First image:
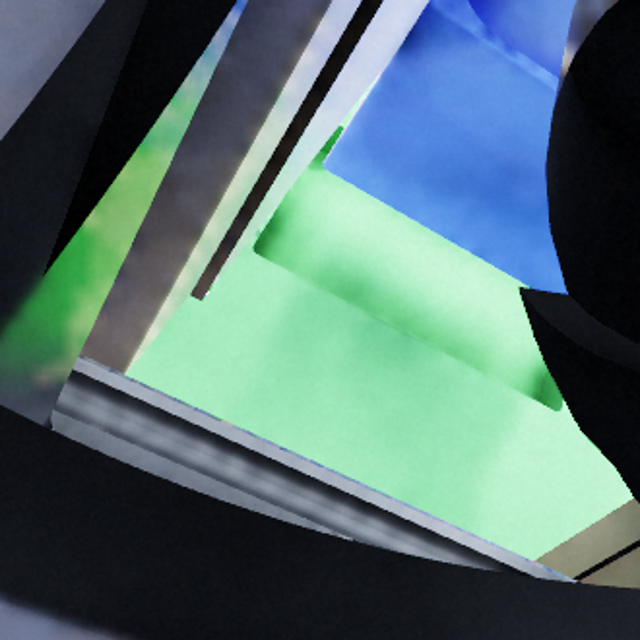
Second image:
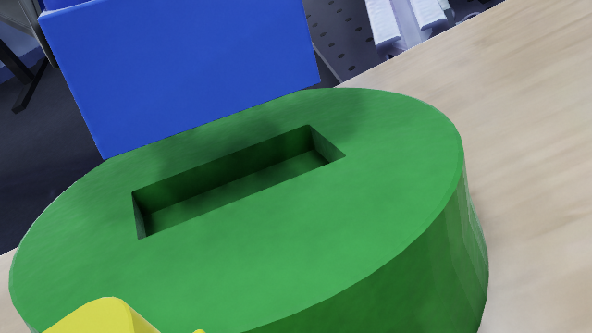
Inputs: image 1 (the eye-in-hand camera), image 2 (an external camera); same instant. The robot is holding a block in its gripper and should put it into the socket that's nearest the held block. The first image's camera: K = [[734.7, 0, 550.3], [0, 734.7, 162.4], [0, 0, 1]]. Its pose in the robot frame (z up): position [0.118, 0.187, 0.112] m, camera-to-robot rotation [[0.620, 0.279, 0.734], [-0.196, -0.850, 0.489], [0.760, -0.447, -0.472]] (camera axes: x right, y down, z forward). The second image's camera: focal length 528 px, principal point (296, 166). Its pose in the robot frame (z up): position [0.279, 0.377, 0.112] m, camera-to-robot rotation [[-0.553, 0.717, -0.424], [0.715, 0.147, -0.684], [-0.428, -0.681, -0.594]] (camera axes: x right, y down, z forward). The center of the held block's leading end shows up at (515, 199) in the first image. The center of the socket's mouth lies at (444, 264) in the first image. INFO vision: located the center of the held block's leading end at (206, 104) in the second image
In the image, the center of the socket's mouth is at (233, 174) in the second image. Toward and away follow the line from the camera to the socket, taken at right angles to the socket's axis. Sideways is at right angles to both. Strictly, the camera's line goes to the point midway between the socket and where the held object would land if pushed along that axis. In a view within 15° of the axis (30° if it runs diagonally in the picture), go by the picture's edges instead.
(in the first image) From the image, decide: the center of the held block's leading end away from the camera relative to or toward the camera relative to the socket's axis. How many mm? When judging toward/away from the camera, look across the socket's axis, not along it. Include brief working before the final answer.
The first image: leading end at (515, 199), socket at (444, 264)
The second image: leading end at (206, 104), socket at (233, 174)
Let g be the gap along the axis, d the offset away from the first image's camera, and s the offset downward in the first image
s ≈ 0.0 mm
In the first image it looks 17.0 mm out along the axis: 0.6 g + 0.8 d = 17.0
In the second image it looks 22.6 mm out along the axis: 0.9 g - 0.41 d + 0.12 s = 22.6
Solving: g = 25.9 mm, d = 1.8 mm
Answer: 1.8 mm away
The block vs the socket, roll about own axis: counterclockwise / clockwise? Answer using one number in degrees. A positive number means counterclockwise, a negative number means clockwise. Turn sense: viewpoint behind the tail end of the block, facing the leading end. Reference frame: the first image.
0
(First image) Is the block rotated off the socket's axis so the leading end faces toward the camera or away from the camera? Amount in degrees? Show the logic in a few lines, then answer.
If it were straight, the block would be seen about 44° from end-on
It's seen about 45° from end-on
Its tail end leans 45 - 44 = 1° away from the camera, so its leading end points toward the camera
Answer: 1° toward
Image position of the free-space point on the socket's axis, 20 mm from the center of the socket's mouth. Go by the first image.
(493, 219)
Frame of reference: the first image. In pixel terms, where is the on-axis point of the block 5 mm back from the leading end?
(529, 185)
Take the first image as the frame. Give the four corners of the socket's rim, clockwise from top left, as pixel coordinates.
(332, 120), (590, 275), (560, 413), (249, 250)
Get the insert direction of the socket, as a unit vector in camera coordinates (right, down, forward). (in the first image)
[-0.55, 0.51, 0.66]
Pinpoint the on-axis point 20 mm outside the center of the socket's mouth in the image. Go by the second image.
(214, 119)
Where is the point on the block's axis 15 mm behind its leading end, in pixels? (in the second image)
(190, 56)
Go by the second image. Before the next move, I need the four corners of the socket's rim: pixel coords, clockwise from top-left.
(131, 191), (308, 123), (347, 156), (137, 240)
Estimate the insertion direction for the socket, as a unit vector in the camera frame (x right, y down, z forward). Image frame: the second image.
[0.25, 0.86, 0.45]
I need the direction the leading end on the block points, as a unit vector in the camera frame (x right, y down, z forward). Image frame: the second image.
[0.24, 0.85, 0.46]
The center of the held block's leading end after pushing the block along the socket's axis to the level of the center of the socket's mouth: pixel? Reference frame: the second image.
(232, 177)
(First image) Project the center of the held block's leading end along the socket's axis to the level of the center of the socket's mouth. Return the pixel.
(449, 259)
